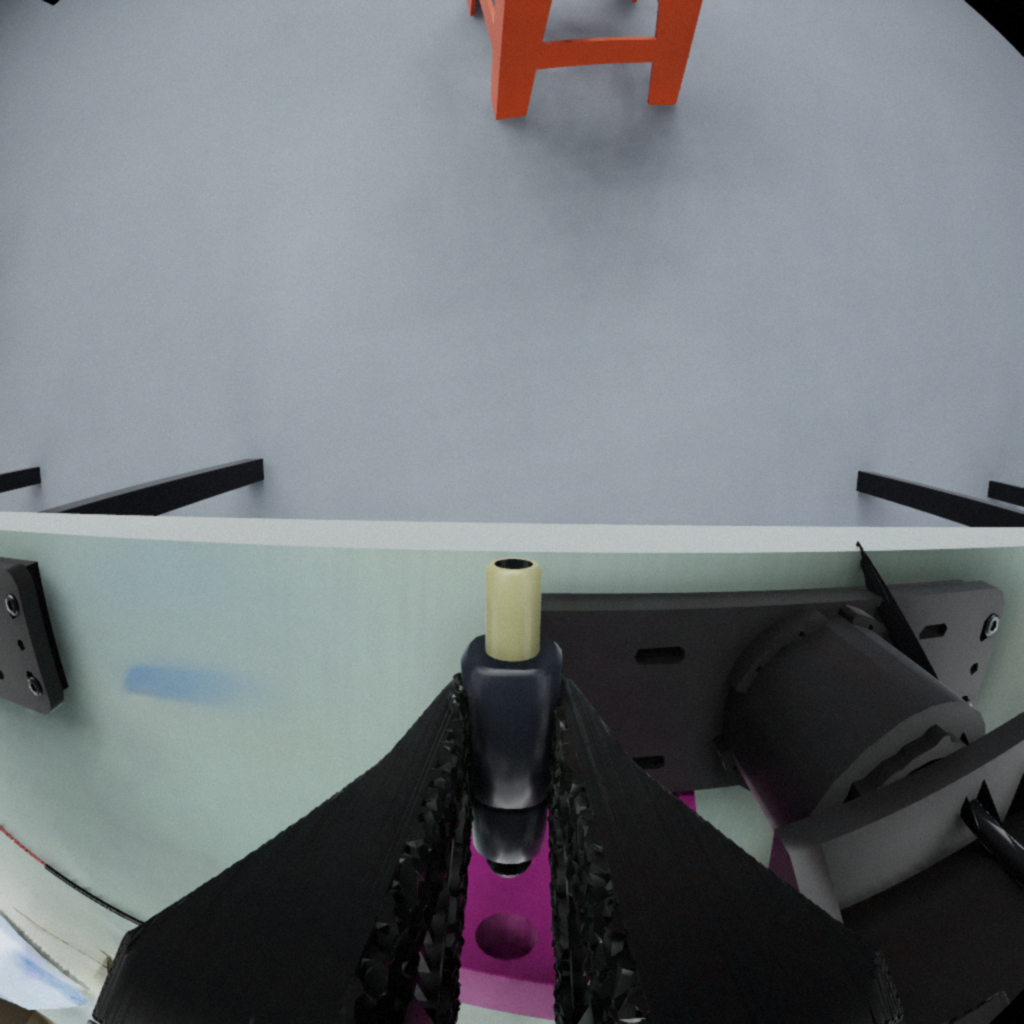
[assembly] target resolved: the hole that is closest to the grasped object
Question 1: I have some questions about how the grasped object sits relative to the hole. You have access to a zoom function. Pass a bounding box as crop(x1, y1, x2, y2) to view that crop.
crop(310, 644, 690, 1024)
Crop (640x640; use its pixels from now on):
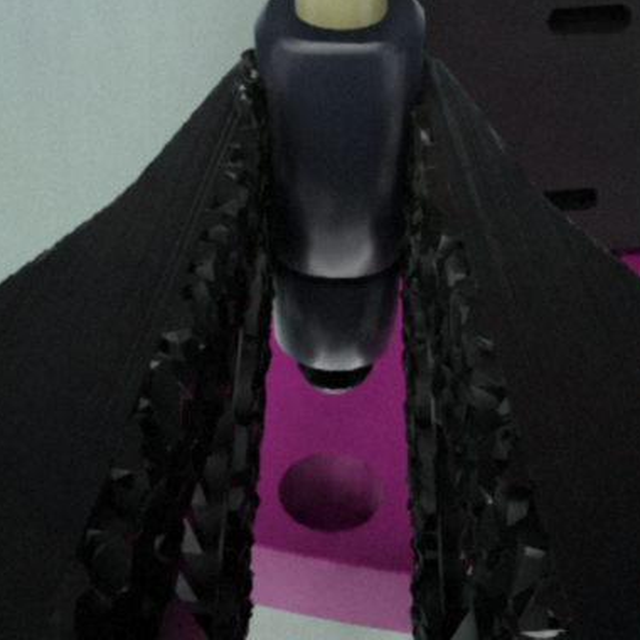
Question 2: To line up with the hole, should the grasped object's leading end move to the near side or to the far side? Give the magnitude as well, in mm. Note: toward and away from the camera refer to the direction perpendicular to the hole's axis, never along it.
3.0 mm to the far side
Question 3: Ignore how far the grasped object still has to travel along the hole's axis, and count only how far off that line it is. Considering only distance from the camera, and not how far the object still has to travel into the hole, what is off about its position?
It is too close to the camera
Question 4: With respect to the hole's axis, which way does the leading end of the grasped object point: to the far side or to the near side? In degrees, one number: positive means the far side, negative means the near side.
-1.7
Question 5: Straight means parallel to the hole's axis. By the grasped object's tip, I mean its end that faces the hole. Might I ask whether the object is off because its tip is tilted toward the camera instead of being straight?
Yes
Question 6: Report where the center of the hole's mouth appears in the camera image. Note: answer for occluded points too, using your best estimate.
(330,491)
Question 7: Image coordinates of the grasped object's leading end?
(334,372)
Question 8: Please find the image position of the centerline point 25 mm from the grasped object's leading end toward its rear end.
(337,228)
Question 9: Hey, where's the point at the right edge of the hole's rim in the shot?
(383,492)
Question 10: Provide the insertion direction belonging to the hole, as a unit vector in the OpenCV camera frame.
[-0.03, 0.98, 0.20]
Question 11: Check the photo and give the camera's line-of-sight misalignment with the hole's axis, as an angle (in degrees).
32.2
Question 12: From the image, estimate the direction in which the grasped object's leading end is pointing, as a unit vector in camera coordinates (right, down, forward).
[-0.01, 0.99, 0.17]
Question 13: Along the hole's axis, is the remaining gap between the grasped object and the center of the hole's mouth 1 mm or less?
no
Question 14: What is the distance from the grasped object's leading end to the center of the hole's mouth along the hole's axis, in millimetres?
35.0
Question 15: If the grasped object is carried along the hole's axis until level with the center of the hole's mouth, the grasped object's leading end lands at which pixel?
(329,506)
